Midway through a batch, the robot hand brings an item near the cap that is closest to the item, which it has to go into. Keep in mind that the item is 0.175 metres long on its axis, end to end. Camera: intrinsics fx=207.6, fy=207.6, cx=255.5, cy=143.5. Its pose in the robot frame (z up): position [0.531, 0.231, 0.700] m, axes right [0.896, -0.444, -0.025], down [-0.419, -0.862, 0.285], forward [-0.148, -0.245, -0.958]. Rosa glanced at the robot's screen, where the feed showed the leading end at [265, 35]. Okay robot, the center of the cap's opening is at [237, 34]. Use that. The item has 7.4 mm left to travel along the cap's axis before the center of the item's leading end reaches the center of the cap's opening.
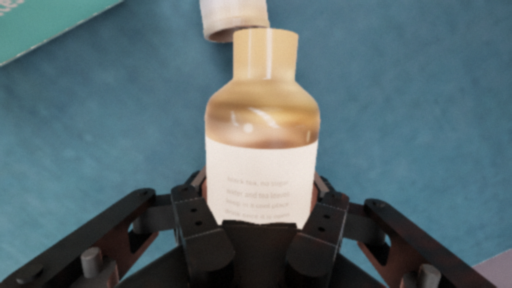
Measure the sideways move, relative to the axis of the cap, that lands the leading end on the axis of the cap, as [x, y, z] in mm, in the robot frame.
[-15.7, 5.4, -23.7]
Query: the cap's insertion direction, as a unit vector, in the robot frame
[0.33, 0.95, 0.00]
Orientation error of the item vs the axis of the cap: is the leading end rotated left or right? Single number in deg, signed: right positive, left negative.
9
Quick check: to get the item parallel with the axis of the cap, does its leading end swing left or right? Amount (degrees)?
left, 9°
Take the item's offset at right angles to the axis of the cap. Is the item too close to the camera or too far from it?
Too close
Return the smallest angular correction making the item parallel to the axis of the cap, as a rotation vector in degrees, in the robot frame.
[-1, 0, 9]
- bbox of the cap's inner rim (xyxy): [208, 26, 266, 41]
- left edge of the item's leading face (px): [233, 34]
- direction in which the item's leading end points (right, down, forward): [0.04, -0.95, -0.30]
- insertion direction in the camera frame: [-0.13, -0.95, -0.28]
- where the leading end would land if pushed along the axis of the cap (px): [264, 20]
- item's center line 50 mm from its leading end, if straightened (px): [275, 127]
